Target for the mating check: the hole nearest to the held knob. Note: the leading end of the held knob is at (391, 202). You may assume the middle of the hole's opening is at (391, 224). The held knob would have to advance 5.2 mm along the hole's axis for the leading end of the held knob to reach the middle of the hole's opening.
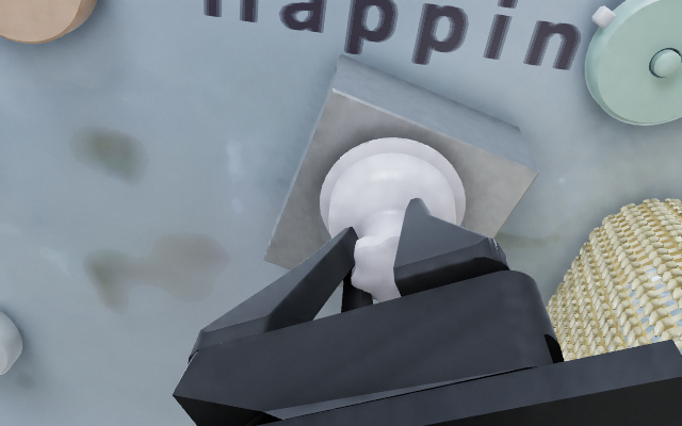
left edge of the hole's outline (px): (318, 224)
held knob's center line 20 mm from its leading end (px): (391, 232)
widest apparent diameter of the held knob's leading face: 142 px
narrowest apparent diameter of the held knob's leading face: 122 px
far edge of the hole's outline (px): (391, 280)
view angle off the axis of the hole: 34 deg
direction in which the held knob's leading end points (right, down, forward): [0.08, -0.52, 0.85]

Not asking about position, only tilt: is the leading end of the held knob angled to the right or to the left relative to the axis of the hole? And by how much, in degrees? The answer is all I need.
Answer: 0 deg

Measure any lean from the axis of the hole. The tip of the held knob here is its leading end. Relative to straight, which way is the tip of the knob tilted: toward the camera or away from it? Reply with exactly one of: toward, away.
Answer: away

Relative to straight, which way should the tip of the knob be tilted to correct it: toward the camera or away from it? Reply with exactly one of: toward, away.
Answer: toward

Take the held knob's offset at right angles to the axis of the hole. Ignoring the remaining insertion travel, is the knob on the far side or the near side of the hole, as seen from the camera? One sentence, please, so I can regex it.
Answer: It is on the near side.

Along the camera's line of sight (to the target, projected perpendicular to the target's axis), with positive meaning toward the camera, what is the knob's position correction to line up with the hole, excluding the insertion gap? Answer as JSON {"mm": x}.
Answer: {"mm": -13.1}
